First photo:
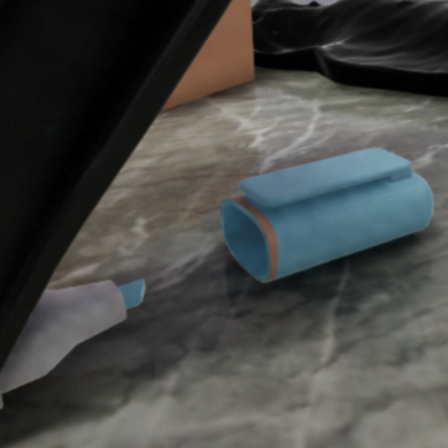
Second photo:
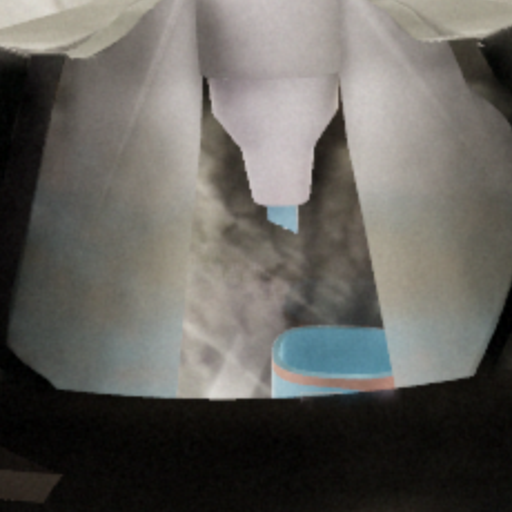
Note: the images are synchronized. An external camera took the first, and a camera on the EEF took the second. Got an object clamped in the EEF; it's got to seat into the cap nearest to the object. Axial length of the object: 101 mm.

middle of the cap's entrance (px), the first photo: (244, 239)
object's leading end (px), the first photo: (147, 286)
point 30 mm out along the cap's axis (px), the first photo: (102, 280)
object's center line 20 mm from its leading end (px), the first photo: (34, 325)
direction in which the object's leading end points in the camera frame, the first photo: [0.81, -0.21, 0.54]
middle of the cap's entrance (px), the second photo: (343, 350)
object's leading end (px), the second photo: (289, 230)
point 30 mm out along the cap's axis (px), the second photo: (349, 196)
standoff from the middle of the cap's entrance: 24.1 mm
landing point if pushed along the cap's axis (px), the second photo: (287, 352)
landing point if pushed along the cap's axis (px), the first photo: (263, 250)
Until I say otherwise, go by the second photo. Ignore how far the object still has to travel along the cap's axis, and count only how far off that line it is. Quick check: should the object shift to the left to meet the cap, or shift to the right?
It should shift to the right.
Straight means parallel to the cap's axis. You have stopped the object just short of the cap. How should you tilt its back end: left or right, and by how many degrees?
Right, 3.5°
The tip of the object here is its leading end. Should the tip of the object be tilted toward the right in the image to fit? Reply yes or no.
no
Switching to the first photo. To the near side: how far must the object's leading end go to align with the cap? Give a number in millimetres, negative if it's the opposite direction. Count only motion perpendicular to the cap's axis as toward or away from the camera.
-8.4
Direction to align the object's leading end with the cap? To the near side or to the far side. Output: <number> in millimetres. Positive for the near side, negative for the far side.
-8.4
